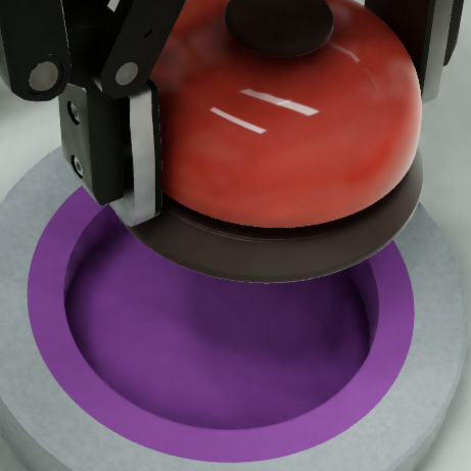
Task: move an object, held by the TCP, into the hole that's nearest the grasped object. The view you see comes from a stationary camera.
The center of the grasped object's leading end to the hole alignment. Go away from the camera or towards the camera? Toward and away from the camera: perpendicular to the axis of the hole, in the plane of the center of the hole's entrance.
Towards
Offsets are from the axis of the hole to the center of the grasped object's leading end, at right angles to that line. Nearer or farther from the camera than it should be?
farther
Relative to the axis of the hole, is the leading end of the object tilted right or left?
Right
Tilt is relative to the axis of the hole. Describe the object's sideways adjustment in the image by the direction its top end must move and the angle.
Right, 4°
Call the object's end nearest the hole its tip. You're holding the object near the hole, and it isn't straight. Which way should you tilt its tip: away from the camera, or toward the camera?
away
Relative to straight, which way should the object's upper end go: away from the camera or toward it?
Its upper end should go toward the camera.
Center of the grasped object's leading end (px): [262, 170]
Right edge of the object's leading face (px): [422, 191]
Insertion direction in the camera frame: [-0.10, 0.57, 0.81]
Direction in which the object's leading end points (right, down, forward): [-0.04, 0.68, 0.74]
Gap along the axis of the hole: 2.81 cm
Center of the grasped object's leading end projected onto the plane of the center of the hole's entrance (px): [248, 244]
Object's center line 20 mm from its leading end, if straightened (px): [273, 112]
